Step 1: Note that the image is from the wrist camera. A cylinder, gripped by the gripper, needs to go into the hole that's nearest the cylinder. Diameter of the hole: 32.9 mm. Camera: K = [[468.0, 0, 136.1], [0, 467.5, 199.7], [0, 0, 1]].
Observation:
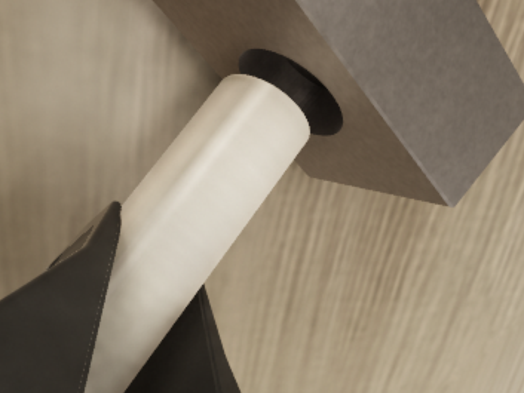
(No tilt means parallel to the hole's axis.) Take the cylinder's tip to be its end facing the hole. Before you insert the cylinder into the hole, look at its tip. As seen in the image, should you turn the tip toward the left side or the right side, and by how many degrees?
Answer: The right side, 3 degrees
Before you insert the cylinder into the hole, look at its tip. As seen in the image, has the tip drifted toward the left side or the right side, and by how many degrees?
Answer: The left side, 3 degrees
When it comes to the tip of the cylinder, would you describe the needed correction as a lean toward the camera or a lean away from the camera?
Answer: Toward
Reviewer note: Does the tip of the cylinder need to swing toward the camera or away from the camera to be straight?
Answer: The tip needs to swing 7° toward the camera.
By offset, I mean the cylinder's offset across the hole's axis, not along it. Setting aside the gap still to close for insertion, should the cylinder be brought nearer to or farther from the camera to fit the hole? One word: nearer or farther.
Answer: nearer
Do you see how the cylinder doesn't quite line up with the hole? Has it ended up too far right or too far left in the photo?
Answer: It's ended up too far left.
